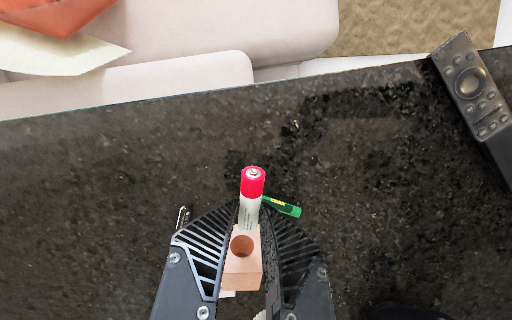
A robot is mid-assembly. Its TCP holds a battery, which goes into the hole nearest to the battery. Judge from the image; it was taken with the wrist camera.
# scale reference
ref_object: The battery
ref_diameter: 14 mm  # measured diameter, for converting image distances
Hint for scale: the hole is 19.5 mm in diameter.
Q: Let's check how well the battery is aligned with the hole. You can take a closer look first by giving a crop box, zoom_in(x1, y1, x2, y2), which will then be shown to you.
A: zoom_in(180, 170, 290, 280)
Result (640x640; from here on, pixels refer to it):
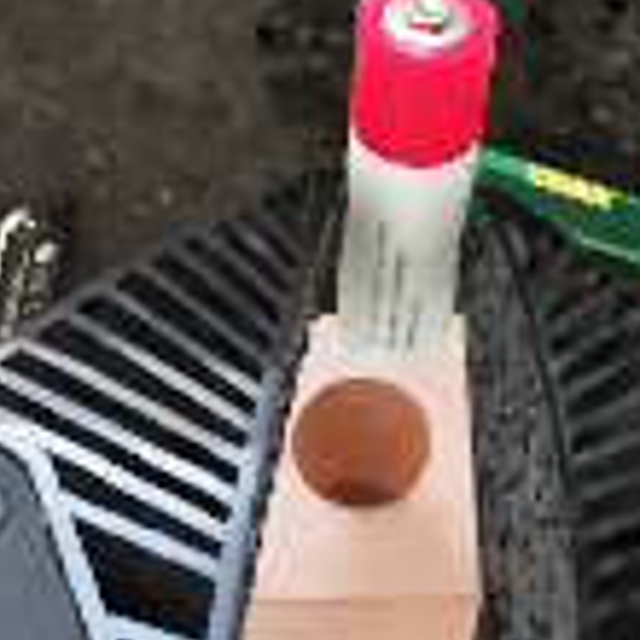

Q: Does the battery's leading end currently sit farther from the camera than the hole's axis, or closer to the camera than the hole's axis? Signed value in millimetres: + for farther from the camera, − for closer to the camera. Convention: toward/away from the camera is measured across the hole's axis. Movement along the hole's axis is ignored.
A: -0.7

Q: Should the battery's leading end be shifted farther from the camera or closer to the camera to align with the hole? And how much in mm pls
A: Farther, 0.7 mm

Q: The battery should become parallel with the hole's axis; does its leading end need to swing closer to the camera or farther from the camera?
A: Farther

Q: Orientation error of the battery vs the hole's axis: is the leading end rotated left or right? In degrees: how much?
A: Left, 1°
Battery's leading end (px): (393, 321)
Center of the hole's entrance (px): (362, 440)
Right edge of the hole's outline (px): (432, 446)
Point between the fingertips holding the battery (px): (410, 157)
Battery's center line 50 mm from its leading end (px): (428, 9)
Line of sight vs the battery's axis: 37°
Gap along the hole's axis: 30.3 mm
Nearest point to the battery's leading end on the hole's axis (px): (371, 315)
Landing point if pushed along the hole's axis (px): (381, 447)
